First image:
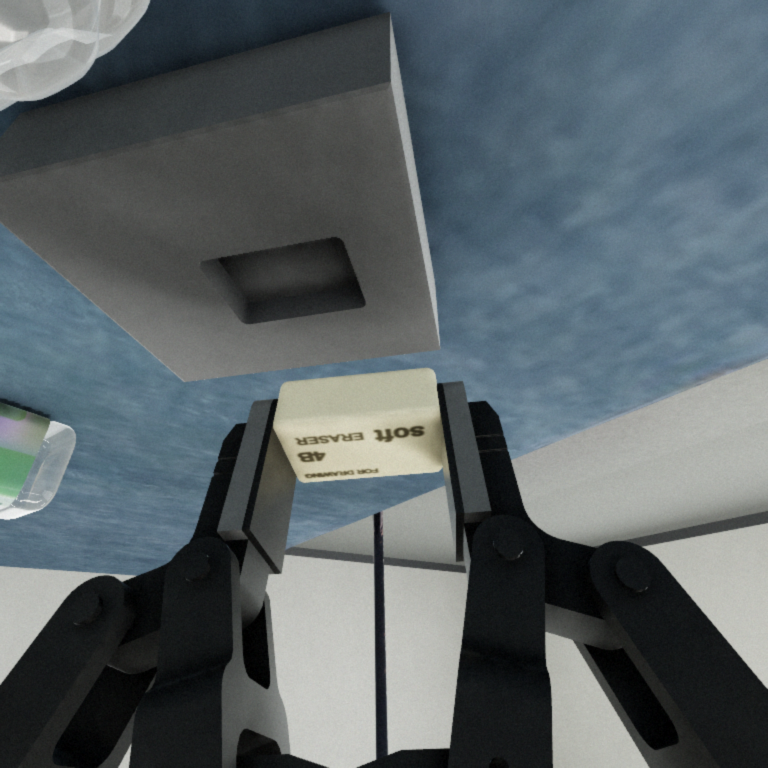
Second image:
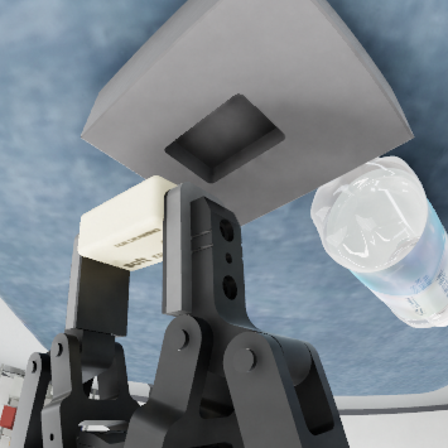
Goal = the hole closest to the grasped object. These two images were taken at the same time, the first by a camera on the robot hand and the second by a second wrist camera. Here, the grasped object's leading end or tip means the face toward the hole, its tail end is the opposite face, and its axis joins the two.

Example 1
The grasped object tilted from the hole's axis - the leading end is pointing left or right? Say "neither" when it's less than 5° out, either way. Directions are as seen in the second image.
left
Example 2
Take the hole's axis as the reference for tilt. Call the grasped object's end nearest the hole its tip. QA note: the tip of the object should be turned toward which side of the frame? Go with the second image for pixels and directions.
Right
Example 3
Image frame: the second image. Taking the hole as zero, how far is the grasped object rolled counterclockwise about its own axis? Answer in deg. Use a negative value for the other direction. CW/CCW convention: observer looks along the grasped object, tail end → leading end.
-5.4
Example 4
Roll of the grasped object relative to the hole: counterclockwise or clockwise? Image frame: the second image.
clockwise
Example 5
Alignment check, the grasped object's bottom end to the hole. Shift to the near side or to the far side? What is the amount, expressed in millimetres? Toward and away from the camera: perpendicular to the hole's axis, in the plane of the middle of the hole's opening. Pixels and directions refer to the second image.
near side, 5.1 mm
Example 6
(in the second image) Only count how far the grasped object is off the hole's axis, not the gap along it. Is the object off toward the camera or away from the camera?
away from the camera
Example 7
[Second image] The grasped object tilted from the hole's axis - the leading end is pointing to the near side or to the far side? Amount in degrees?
near side, 10.6°
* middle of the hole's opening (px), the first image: (286, 285)
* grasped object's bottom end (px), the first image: (363, 404)
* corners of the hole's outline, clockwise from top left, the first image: (195, 262), (341, 235), (367, 306), (243, 325)
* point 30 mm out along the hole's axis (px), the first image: (272, 372)
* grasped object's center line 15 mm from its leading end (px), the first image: (362, 449)
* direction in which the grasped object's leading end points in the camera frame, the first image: [-0.01, -0.71, 0.70]
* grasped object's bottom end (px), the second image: (143, 207)
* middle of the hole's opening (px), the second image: (223, 143)
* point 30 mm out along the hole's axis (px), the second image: (220, 203)
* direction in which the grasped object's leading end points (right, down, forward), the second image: [0.04, -0.91, 0.40]
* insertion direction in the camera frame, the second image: [0.17, -0.81, 0.55]
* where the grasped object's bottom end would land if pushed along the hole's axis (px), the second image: (157, 143)
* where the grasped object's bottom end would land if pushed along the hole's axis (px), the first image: (366, 314)
